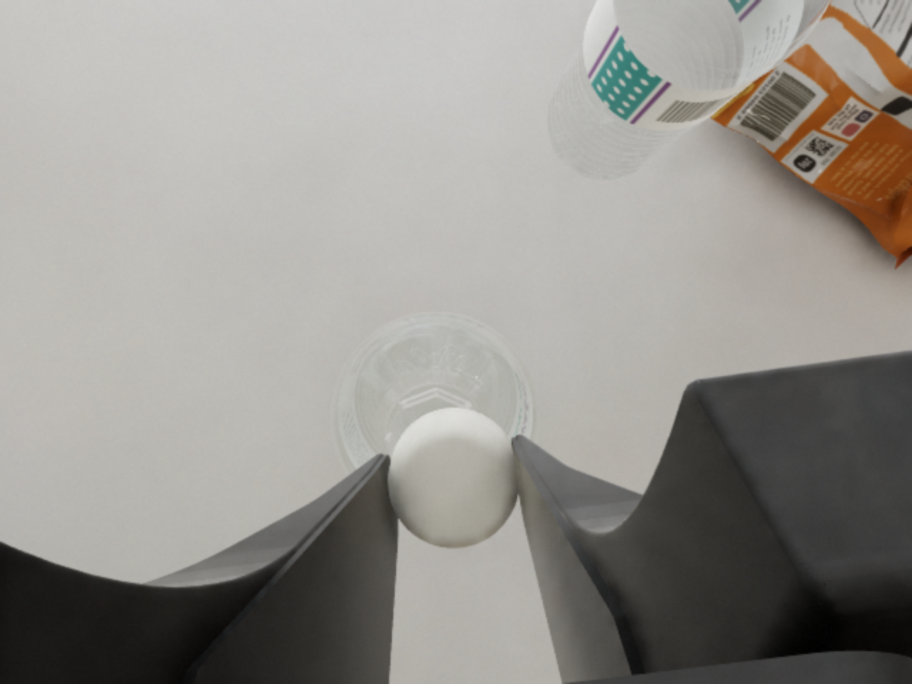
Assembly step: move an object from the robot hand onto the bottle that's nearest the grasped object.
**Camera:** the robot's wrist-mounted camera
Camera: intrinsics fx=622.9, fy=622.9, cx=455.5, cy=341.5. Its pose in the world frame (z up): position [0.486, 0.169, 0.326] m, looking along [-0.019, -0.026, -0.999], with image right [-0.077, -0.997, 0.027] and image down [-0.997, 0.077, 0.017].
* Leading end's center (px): (454, 469)
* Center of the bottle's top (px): (435, 441)
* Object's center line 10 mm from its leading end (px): (453, 484)

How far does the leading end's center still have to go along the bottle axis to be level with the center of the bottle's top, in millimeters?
Hard to tell when looking along the axis: about 0 to 6 mm. A side view would help.
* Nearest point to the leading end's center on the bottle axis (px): (435, 443)
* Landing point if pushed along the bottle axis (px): (453, 466)

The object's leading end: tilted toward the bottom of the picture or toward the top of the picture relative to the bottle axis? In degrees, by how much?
4.9 degrees up

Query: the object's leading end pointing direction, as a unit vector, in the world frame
[0.08, -0.05, -1.00]

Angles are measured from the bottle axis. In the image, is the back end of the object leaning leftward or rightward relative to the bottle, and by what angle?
Leftward, 2.5°

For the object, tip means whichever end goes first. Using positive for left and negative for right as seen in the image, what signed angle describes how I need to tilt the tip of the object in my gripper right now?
2.5°

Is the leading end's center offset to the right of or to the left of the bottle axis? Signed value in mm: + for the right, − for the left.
4.2

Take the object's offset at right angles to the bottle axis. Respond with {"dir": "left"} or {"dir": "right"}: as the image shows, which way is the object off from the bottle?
{"dir": "right"}

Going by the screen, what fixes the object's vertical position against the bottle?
Bring it higher

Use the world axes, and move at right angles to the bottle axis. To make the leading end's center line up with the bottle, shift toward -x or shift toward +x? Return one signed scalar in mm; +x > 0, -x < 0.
6.2

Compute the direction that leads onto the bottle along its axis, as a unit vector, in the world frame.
[0.00, 0.00, -1.00]

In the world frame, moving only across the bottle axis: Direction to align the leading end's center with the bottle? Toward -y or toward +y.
+y
